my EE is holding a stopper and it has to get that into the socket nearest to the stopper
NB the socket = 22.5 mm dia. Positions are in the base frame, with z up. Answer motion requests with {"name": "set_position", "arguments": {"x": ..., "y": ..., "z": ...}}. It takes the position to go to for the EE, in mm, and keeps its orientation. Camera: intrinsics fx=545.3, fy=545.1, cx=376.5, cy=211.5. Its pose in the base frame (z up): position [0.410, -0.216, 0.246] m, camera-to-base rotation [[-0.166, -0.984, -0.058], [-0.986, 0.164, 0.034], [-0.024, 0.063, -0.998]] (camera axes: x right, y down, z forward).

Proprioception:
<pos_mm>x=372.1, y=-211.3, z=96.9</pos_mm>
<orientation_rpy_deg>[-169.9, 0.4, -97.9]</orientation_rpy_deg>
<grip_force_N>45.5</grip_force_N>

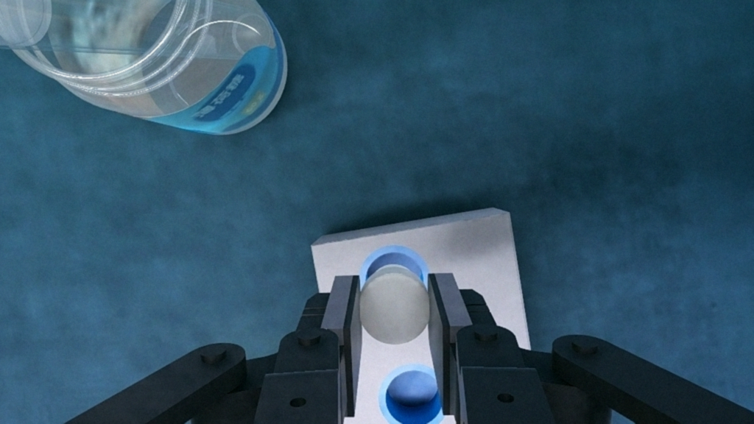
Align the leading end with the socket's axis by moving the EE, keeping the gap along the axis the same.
{"name": "set_position", "arguments": {"x": 368.8, "y": -211.3, "z": 96.9}}
